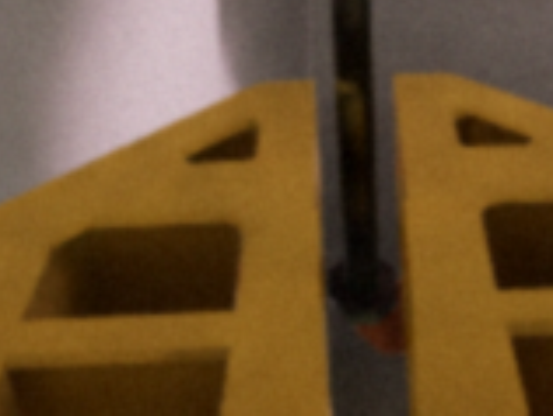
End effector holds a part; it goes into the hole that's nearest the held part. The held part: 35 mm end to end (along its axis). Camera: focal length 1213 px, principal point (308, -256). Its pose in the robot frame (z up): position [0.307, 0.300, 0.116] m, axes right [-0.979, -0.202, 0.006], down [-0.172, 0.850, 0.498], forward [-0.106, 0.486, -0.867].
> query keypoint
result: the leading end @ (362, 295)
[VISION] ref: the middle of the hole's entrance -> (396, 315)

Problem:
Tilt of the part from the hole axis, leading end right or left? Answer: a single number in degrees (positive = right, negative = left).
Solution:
-1
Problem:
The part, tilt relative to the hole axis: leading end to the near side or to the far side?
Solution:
near side
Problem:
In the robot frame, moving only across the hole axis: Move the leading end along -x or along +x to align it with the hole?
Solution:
-x
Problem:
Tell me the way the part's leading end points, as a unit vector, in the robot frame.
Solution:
[-0.25, 0.97, 0.07]
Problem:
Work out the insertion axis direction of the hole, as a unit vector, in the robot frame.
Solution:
[-0.27, 0.96, 0.00]
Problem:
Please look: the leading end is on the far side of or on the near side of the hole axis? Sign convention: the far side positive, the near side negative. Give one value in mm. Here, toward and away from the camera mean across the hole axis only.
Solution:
-1.9
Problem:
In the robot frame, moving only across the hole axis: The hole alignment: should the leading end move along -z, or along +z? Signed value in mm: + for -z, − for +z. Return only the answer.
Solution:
1.9
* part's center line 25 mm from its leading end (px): (352, 54)
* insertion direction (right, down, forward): [0.07, 0.86, 0.50]
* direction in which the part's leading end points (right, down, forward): [0.05, 0.90, 0.44]
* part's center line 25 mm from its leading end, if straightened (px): (345, 71)
